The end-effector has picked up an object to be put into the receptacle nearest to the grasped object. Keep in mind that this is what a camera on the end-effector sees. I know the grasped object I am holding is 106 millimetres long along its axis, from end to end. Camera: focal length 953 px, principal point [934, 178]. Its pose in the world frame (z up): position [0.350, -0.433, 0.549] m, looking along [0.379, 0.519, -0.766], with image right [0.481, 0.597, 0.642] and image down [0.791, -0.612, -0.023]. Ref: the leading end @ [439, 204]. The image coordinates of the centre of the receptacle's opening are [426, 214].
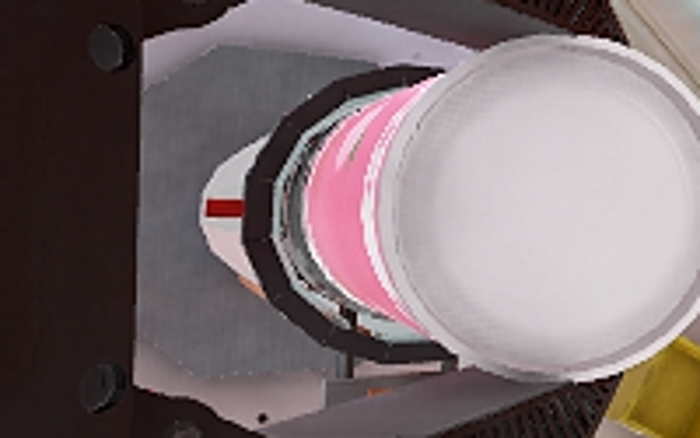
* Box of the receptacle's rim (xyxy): [275, 88, 553, 339]
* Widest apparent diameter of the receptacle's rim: 280 px
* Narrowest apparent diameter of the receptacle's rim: 250 px
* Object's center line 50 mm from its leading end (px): [491, 206]
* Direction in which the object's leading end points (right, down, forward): [-0.63, 0.02, 0.77]
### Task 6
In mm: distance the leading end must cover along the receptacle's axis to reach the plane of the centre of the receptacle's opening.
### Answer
Can't tell exactly when looking along the axis: about 0 to 24 mm. A side view would help.
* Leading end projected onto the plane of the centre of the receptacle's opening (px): [438, 204]
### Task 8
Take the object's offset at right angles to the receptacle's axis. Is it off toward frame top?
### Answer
Yes
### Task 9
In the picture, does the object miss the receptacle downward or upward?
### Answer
It misses upward in the picture.
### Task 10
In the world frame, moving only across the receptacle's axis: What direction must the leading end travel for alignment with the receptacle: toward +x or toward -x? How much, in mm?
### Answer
0 mm
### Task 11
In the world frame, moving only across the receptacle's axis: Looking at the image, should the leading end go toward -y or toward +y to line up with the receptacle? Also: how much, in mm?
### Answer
-y, 4 mm
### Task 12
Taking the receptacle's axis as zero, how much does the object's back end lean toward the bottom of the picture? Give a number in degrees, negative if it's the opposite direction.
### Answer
0
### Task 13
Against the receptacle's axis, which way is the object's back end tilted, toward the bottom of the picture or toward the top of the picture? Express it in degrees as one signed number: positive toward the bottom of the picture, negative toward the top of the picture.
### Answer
0
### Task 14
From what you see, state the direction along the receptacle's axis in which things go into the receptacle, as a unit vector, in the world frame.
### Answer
[0.00, 0.00, -1.00]
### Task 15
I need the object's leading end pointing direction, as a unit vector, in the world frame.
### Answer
[0.00, 0.01, -1.00]
